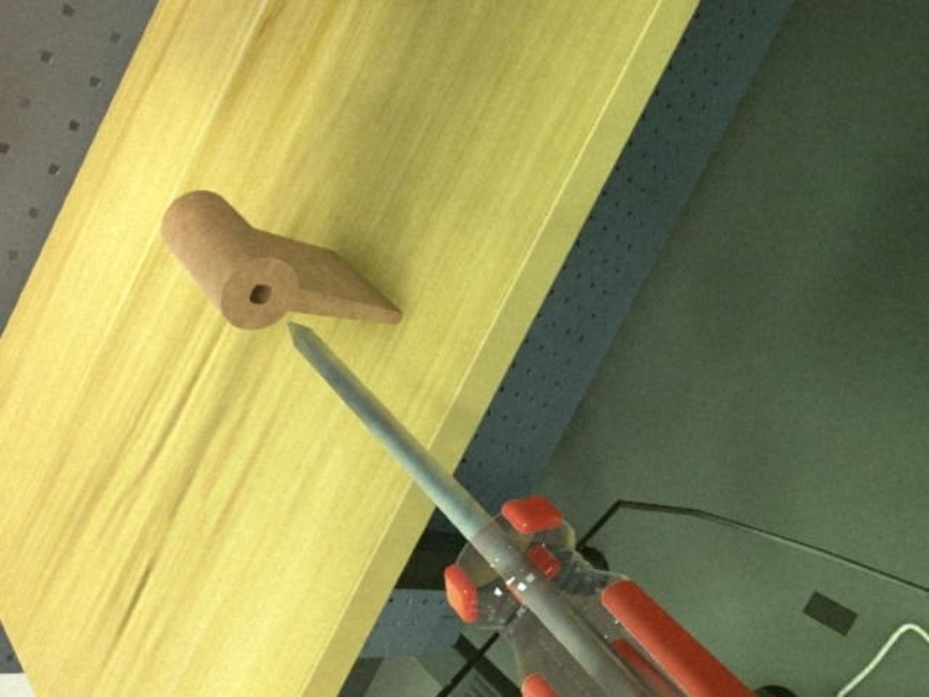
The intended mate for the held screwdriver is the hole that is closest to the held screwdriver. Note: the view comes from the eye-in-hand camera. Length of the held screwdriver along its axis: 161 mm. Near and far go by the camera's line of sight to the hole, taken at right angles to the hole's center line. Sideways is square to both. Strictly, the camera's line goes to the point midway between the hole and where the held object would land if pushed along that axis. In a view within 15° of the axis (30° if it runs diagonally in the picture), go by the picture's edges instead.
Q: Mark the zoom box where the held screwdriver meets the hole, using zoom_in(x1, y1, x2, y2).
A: zoom_in(220, 230, 370, 380)
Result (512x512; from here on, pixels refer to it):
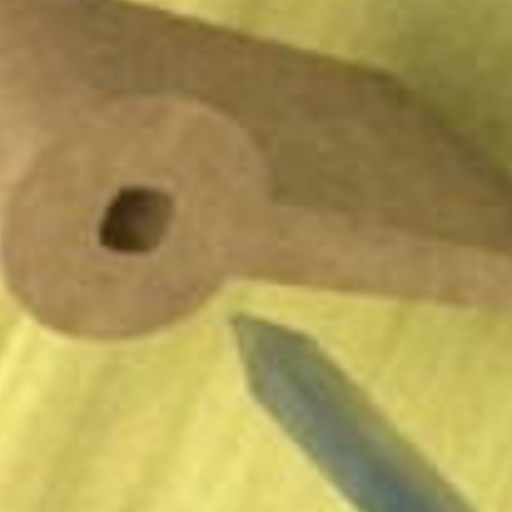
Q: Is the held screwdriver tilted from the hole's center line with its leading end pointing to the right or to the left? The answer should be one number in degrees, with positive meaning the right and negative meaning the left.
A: 0
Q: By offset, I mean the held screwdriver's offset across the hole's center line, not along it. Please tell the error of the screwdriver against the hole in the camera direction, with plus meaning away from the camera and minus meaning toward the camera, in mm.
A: -2.6 mm
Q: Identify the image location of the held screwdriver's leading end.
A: (238, 320)
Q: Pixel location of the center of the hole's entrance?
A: (137, 220)
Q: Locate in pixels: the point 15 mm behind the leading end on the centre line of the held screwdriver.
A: (341, 430)
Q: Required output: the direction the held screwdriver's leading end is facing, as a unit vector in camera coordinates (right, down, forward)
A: [-0.59, -0.51, 0.63]
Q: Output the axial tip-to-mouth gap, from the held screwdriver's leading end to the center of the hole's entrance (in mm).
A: 18.9
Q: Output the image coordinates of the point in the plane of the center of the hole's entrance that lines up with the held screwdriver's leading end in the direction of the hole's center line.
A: (123, 194)
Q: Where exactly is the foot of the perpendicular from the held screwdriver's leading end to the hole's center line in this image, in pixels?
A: (250, 346)
